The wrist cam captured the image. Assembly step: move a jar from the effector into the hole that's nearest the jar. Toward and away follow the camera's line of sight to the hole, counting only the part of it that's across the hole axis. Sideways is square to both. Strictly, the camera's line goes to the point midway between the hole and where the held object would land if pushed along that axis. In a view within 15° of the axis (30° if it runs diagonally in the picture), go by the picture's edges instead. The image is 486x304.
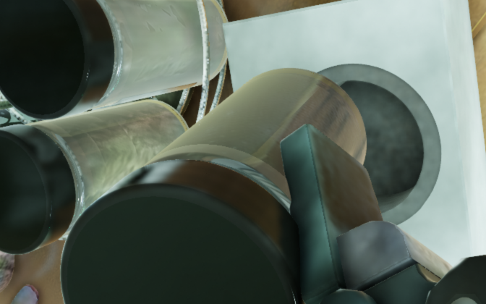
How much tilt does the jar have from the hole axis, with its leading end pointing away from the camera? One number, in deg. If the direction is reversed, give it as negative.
4.9
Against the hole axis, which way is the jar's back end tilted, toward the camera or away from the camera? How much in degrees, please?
Toward, 4.9°
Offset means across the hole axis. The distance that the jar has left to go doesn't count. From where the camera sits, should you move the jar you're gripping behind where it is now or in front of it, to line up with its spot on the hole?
In front
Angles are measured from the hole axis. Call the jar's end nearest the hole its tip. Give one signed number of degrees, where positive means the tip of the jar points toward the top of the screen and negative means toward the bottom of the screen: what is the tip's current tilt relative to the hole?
11.7
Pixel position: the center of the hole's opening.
(354, 149)
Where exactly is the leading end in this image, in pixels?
(294, 137)
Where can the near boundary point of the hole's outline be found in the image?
(414, 118)
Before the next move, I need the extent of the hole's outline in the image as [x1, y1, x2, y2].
[290, 80, 423, 216]
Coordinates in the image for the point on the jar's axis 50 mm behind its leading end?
(244, 207)
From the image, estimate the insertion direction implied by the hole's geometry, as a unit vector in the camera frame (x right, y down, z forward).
[0.45, -0.18, 0.88]
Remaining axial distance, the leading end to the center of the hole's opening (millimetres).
32 mm
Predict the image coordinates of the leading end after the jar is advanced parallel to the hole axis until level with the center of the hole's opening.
(330, 120)
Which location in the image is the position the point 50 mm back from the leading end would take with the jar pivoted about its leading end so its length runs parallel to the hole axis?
(208, 177)
